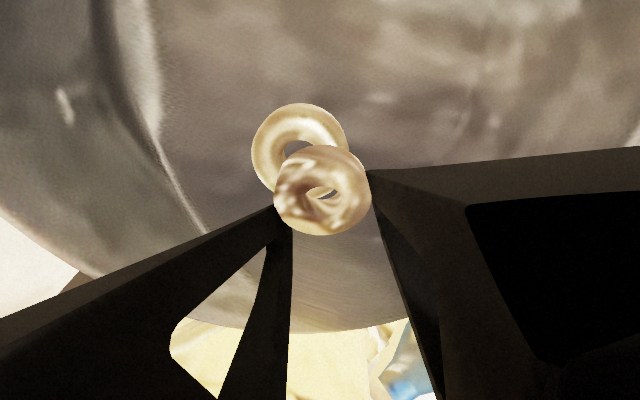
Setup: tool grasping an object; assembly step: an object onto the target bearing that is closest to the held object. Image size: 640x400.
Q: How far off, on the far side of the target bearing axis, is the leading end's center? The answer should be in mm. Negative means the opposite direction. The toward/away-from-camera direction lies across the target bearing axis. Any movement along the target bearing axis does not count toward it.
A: 5
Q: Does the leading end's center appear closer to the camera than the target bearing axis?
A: No
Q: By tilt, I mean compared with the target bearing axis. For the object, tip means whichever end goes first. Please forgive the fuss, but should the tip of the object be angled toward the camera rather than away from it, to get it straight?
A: No
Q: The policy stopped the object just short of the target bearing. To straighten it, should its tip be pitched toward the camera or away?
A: Its tip should be pitched away from the camera.
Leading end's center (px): [321, 185]
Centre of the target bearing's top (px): [300, 159]
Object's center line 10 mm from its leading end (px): [322, 202]
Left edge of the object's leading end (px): [276, 183]
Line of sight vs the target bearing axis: 22.6°
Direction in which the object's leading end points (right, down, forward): [-0.02, -0.64, 0.77]
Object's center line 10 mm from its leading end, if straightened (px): [322, 199]
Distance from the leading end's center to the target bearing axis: 10 mm
